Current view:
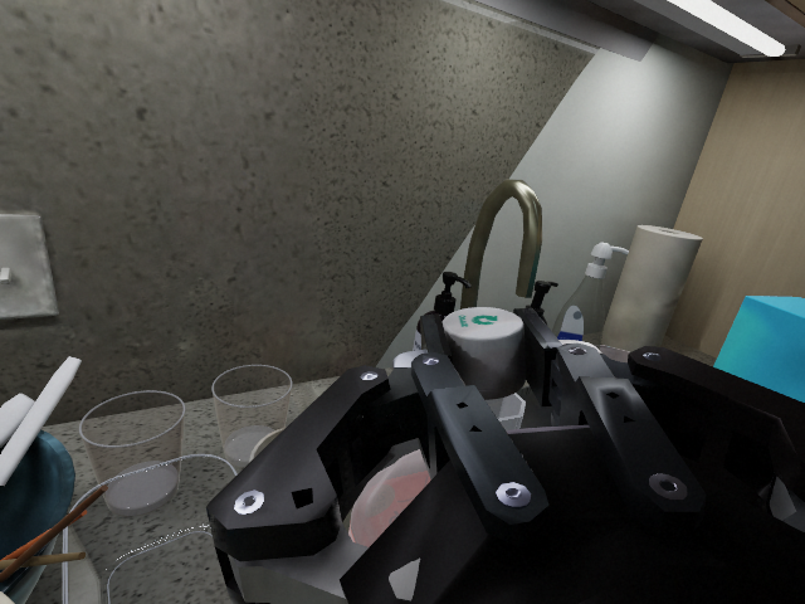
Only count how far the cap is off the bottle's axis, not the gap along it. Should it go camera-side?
Yes.

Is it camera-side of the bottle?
No.

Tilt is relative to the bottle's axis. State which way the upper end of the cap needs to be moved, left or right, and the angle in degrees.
Right, 11 degrees

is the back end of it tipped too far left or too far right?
left

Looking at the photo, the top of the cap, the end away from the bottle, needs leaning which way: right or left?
right

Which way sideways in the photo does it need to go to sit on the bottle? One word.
right
